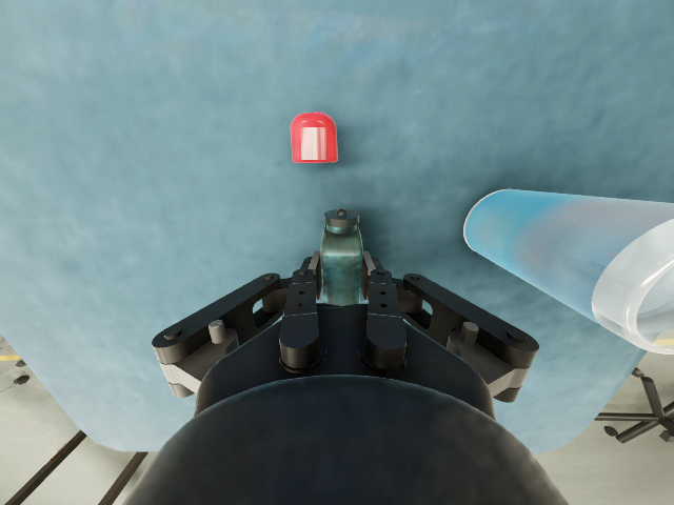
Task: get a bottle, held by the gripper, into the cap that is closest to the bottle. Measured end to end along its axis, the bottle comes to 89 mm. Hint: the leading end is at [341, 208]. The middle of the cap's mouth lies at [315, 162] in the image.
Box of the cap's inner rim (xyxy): [295, 161, 334, 162]
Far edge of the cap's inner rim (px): [316, 162]
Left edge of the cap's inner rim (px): [295, 162]
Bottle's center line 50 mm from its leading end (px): [341, 271]
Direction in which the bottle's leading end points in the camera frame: [-0.01, -0.88, -0.47]
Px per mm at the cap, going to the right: 1.6
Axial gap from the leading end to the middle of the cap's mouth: 27.7 mm
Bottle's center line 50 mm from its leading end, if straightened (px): [342, 273]
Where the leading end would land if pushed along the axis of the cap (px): [341, 162]
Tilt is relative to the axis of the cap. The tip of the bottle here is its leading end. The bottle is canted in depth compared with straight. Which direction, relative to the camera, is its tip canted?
Toward the camera
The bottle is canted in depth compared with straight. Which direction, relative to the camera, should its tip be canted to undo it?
Away from the camera
